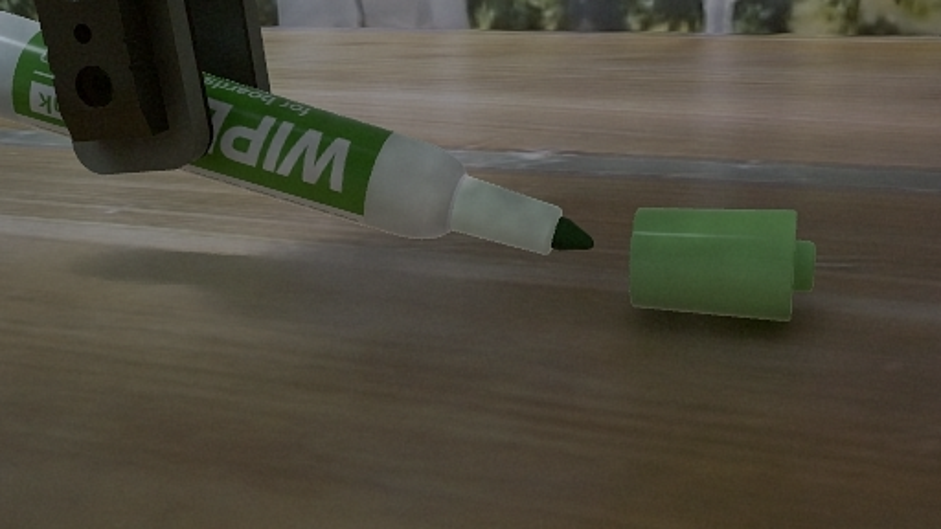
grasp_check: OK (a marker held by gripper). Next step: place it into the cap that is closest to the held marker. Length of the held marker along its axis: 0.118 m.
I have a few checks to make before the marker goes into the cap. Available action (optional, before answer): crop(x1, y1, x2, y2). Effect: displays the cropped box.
crop(400, 90, 700, 390)
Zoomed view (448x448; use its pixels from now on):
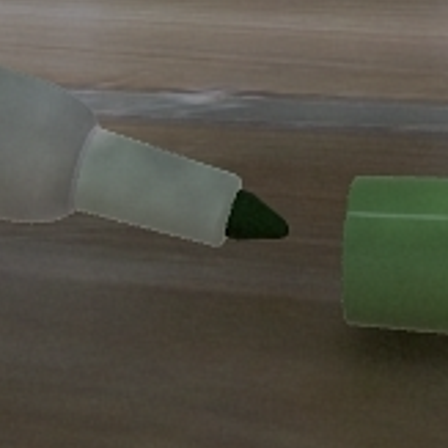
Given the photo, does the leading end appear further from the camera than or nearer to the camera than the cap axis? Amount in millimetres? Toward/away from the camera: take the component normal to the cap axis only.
Unclear from this view: probably between 2 mm nearer and 8 mm further. I'd look again from closer, or from another side.
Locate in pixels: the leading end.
(290, 231)
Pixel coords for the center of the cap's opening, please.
(351, 250)
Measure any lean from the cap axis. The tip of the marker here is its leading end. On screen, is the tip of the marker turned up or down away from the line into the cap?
down
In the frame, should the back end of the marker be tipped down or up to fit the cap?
down
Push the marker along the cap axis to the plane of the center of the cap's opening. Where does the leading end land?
(352, 234)
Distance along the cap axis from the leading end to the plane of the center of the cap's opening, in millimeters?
7 mm
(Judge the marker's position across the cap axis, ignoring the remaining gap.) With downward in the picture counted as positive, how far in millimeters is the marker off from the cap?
-2 mm
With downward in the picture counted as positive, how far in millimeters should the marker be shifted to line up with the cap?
+2 mm
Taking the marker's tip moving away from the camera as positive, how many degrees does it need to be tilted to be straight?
-4°
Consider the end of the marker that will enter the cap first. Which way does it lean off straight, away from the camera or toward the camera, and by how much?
Away from the camera, 4°
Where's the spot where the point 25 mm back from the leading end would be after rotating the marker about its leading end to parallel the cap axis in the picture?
(63, 219)
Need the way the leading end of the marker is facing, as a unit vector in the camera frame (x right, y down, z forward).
[0.94, 0.29, -0.17]
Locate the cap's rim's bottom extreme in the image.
(348, 314)
